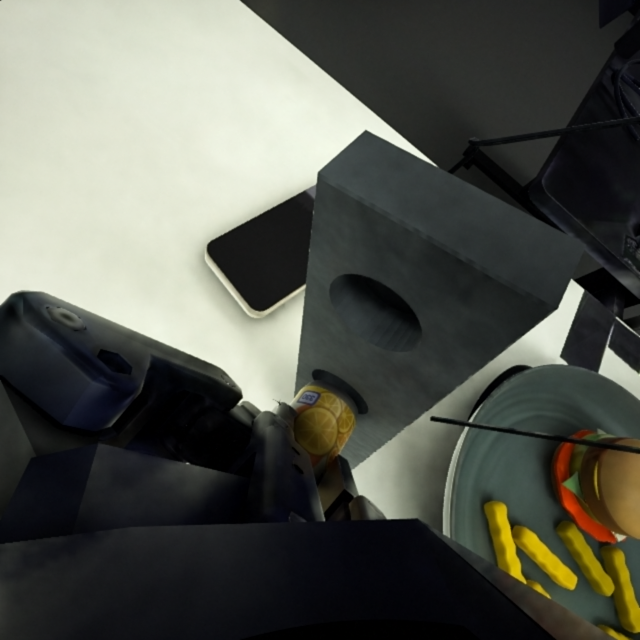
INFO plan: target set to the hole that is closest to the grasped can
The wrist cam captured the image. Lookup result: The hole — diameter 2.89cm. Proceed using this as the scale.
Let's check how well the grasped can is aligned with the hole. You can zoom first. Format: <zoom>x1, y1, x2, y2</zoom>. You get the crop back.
<zoom>280, 360, 390, 470</zoom>
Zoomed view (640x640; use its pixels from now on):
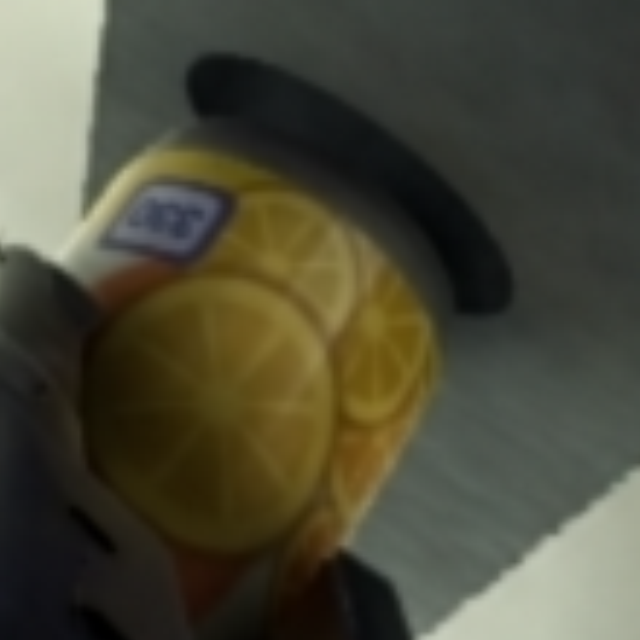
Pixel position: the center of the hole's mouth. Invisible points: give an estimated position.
[344, 187]
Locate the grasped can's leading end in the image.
[300, 245]
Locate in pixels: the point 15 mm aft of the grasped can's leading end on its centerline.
[197, 398]
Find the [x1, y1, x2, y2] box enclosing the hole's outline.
[185, 54, 514, 316]
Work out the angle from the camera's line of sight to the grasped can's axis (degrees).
58
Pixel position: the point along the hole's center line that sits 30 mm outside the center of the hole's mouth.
[95, 533]
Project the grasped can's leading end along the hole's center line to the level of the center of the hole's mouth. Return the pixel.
[325, 209]
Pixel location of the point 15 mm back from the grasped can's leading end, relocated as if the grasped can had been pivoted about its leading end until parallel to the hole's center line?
[182, 408]
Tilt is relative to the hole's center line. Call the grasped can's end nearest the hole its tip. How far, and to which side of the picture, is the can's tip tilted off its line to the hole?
2° to the left
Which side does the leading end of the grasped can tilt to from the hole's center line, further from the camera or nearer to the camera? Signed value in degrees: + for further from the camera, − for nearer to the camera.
14
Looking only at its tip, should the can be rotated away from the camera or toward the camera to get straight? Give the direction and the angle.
Toward the camera, 14°
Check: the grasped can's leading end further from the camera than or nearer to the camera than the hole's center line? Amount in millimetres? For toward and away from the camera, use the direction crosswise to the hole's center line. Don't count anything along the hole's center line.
6.5 mm further
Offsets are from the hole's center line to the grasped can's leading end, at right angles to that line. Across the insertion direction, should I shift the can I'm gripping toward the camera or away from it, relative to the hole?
I should shift it toward the camera.
